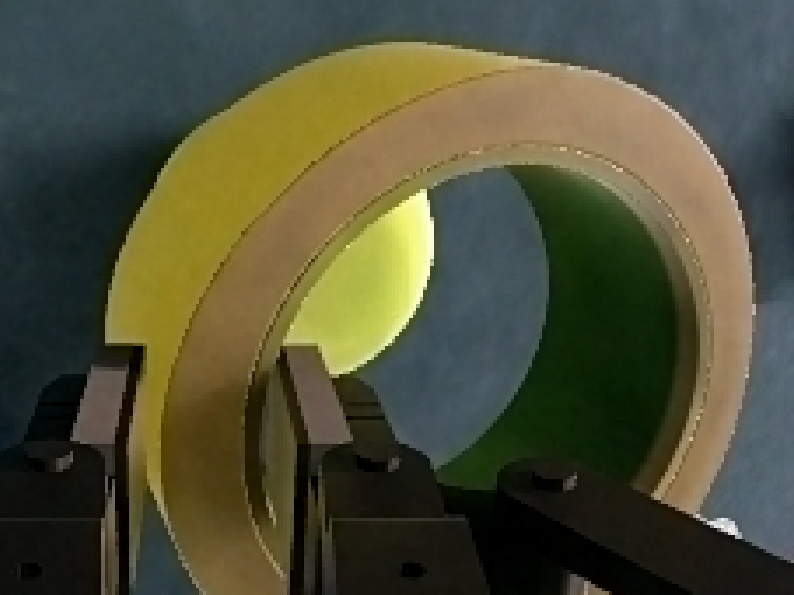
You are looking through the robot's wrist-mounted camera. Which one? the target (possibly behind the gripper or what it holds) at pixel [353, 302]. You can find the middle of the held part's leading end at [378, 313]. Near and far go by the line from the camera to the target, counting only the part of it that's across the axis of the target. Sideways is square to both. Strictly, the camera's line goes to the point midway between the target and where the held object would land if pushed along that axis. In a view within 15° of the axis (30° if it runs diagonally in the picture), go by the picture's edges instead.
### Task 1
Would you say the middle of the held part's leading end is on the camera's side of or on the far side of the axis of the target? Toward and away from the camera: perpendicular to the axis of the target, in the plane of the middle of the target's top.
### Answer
Camera's side
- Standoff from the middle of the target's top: 11.4 mm
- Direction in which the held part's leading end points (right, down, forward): [-0.23, -0.18, 0.96]

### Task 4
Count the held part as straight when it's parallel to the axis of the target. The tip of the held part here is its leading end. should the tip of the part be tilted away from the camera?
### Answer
no

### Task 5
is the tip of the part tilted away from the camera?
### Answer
yes
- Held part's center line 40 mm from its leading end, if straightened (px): [494, 421]

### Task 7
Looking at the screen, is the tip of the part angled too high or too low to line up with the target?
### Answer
Too low

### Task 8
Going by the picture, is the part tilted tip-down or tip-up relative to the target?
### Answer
tip-down
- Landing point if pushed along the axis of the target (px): [351, 288]

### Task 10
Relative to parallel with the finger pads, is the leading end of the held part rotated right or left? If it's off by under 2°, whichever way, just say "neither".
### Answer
Left
